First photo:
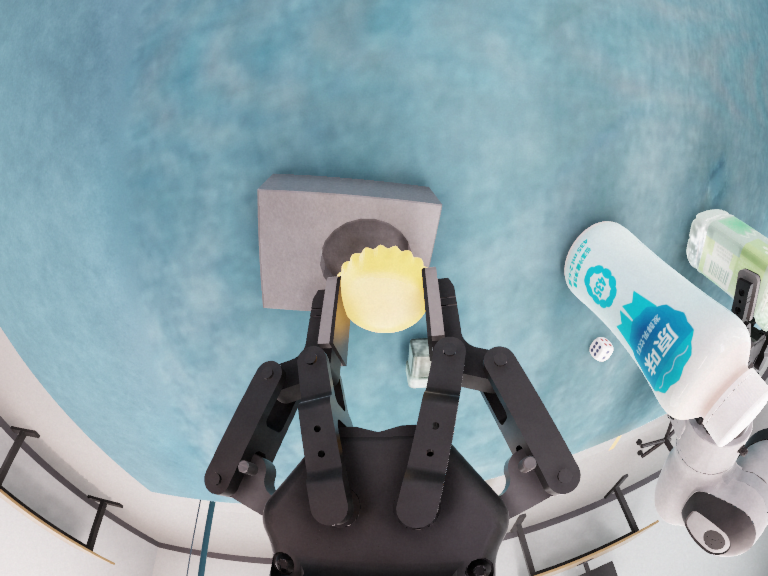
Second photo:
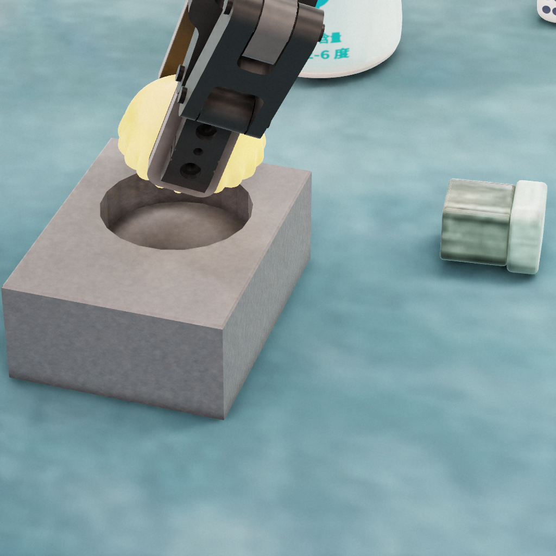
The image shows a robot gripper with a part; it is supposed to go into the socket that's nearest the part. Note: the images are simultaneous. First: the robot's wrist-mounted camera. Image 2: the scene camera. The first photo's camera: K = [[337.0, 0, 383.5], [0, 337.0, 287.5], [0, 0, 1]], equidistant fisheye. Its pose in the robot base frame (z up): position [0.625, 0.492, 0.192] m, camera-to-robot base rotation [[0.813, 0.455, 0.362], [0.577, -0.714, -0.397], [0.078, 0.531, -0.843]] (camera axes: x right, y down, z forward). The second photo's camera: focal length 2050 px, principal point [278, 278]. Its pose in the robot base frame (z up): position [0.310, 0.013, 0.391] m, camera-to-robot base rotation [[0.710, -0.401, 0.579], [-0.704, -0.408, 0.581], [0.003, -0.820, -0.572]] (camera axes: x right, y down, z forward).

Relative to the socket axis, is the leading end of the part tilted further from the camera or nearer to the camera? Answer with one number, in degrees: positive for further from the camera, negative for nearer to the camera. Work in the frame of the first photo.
-7
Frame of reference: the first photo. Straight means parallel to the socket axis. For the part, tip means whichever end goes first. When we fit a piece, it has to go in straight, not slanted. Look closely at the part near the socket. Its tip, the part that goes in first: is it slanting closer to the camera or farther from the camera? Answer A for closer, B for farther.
A
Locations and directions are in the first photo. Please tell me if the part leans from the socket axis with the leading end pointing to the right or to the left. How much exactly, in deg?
7 degrees right
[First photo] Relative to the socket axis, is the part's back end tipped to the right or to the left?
Left
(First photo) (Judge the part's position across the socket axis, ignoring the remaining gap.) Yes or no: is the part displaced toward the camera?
No
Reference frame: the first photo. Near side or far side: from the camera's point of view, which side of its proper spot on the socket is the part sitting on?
Far side
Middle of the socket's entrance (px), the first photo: [366, 262]
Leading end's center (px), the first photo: [385, 281]
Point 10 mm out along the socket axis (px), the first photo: [366, 271]
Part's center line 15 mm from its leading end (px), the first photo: [384, 301]
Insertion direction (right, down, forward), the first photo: [-0.08, -0.53, 0.84]
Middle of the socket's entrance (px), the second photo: [176, 207]
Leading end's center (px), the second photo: [190, 152]
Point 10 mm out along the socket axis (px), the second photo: [175, 180]
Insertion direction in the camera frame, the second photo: [0.00, 0.82, 0.57]
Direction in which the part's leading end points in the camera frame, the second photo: [-0.11, 0.73, 0.67]
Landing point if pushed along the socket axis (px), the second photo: [191, 193]
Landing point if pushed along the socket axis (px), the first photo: [382, 266]
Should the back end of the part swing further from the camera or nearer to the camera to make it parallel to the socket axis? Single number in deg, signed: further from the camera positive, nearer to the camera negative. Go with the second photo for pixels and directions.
+8
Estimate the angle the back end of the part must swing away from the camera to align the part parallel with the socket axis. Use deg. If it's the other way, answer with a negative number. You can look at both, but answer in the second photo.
+8
